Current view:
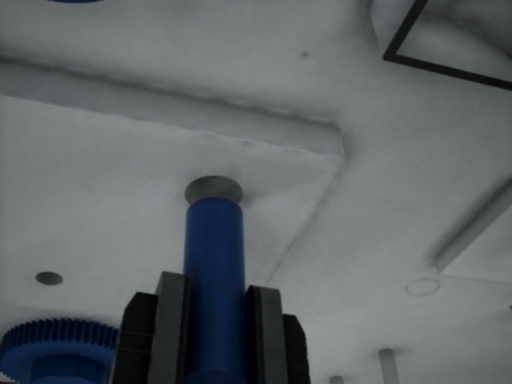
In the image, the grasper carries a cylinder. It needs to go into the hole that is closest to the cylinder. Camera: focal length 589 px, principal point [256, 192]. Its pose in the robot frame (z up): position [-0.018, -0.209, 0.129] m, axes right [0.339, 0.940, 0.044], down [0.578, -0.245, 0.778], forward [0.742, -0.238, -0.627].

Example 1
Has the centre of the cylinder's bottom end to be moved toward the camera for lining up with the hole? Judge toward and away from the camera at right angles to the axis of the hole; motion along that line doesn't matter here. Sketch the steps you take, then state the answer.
Leading end at [214, 214], hole at [214, 194]
Gap along the axis ≈ 8.6 mm
Pushed straight in, it lands at [214, 191]
Its miss has a component of 3.8 px toward the camera
Scale that way ≈ 2.16 px/mm
Offset = 3.8 / 2.16 = 1.8 mm
Answer: No

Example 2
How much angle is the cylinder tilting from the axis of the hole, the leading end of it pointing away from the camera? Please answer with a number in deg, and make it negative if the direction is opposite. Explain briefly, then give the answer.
Leading end at [214, 214]
30 mm back along its center line: [213, 307]
If it were straight, that would be at [214, 311]
The difference has a component of 4.1 px toward the camera
At about 1.92 px/mm, that's 4.1 / 1.92 = 2.1 mm
Its back end leans asin(2.1 / 30) = 4° that way, so its leading end points away from the camera
Answer: 4

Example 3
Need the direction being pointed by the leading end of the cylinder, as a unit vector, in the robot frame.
[0.07, -0.02, -1.00]

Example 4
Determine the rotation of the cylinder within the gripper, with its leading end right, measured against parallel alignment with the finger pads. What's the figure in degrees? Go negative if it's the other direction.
-1

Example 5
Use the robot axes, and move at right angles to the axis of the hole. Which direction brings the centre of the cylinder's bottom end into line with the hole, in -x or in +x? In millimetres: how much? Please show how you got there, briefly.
Move right ≈ -0.2 mm, along [0.39, 0.92, 0.00]
Move away from the camera ≈ 1.8 mm, along [0.92, -0.39, 0.00]
x: -0.2 × 0.39 + 1.8 × 0.92 = 1.6 mm
Answer: +x, 1.6 mm

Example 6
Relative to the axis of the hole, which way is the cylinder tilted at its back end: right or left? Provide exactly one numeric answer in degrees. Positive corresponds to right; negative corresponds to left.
-1

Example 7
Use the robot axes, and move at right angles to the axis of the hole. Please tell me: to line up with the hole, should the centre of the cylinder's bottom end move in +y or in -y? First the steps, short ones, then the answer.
Move right ≈ -0.2 mm, along [0.39, 0.92, 0.00]
Move away from the camera ≈ 1.8 mm, along [0.92, -0.39, 0.00]
y: -0.2 × 0.92 + 1.8 × -0.39 = -0.9 mm
Answer: -y

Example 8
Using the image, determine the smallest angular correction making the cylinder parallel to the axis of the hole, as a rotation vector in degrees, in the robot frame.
[1, 4, 0]
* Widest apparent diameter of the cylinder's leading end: 57 px
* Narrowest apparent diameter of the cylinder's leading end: 37 px
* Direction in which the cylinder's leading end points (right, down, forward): [-0.04, -0.73, 0.68]
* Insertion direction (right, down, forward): [-0.04, -0.78, 0.63]
